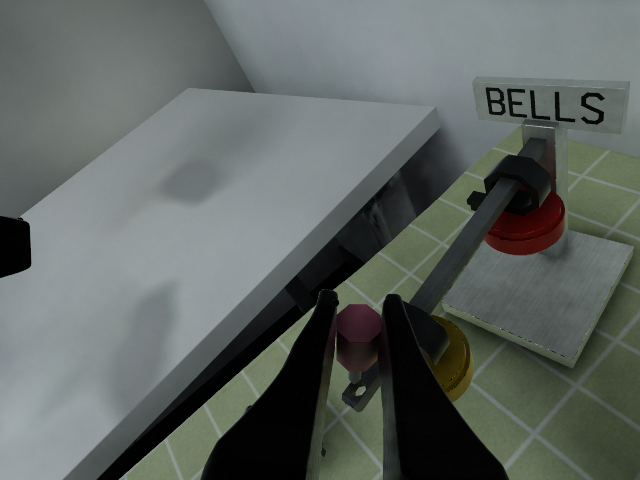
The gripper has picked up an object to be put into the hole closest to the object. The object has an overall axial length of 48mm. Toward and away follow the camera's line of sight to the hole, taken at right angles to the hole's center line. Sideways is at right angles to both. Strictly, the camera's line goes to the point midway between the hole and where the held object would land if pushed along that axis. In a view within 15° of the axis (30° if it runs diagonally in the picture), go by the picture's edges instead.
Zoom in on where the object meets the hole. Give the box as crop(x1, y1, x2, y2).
crop(310, 320, 410, 420)
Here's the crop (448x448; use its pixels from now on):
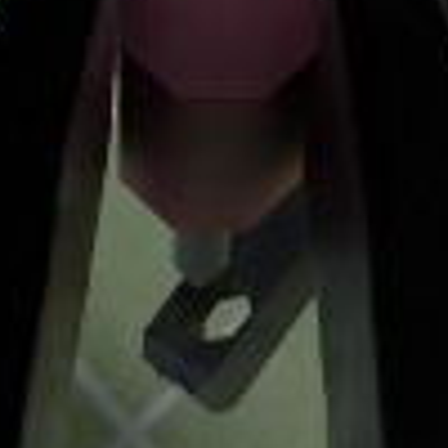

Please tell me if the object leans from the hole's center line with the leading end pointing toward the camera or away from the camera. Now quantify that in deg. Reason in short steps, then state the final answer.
Leading end at (197, 276)
30 mm back along its center line: (209, 124)
If it were straight, that would be at (78, 123)
The difference has a component of 70.5 px toward the camera
At about 10.1 px/mm, that's 70.5 / 10.1 = 7.0 mm
Its back end leans asin(7.0 / 30) = 13° that way, so its leading end points away from the camera
Final answer: away, 13°

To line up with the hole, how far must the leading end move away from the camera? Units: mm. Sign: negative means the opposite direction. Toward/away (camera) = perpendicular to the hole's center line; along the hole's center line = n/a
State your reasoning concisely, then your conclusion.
Leading end at (197, 276), hole at (214, 302)
Gap along the axis ≈ 4.6 mm
Pushed straight in, it lands at (213, 296)
Its miss has a component of 4.8 px away from the camera
Scale that way ≈ 9.51 px/mm
Offset = 4.8 / 9.51 = 0.5 mm
Final answer: -0.5

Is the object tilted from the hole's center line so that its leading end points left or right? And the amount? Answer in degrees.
left, 16°

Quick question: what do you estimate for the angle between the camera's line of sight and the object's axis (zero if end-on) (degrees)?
23°
